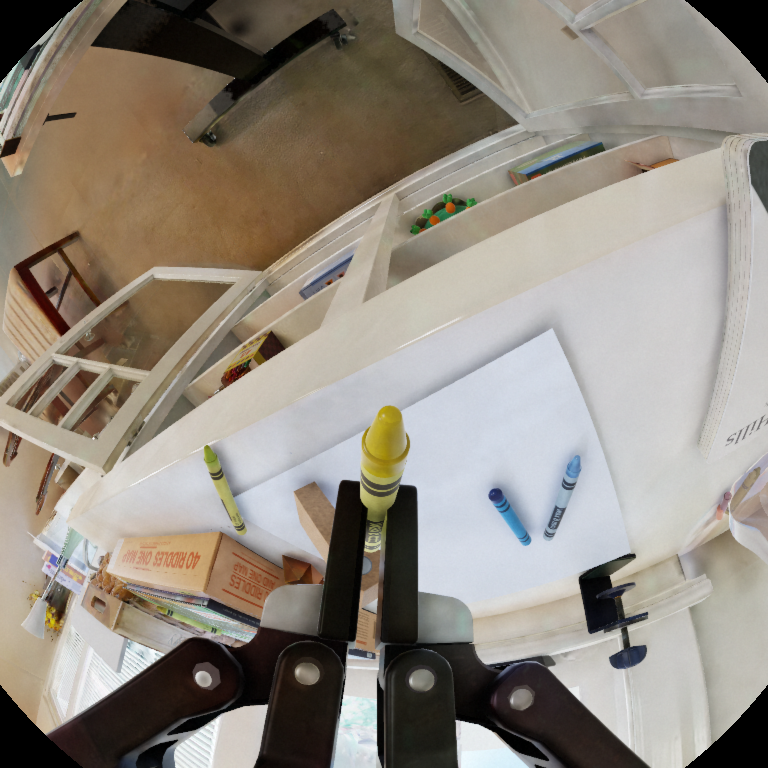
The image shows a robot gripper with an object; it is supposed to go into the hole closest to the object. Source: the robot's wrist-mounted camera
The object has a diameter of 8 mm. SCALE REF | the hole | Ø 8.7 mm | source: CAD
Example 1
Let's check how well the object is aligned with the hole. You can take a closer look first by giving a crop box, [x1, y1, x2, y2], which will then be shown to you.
[320, 480, 440, 600]
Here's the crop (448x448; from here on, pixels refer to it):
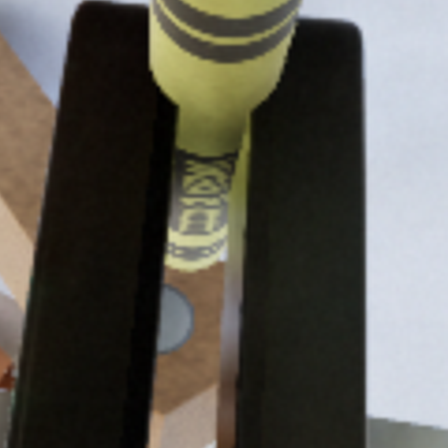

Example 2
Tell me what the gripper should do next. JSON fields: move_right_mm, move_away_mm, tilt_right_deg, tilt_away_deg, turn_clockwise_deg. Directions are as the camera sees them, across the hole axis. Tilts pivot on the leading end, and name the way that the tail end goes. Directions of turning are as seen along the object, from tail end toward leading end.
{"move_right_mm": -2.4, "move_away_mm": 0.2, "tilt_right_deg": 0, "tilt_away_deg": 13, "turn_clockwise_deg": 0}

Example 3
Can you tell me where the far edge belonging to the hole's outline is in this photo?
(158, 286)

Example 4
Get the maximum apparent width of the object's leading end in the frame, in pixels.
79 px

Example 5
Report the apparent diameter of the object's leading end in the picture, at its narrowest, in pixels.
74 px

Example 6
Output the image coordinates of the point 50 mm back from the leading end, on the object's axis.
(211, 89)

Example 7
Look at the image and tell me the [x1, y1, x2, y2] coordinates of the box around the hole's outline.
[117, 286, 190, 351]

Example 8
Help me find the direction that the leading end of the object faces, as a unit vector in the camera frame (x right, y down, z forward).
[-0.07, 0.62, 0.78]

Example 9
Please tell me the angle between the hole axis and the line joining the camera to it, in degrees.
20.0°

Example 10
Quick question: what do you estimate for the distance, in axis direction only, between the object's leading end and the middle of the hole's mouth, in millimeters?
27.7 mm

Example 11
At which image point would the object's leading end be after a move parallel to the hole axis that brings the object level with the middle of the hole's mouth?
(173, 322)

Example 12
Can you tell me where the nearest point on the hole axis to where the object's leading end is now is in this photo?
(165, 229)
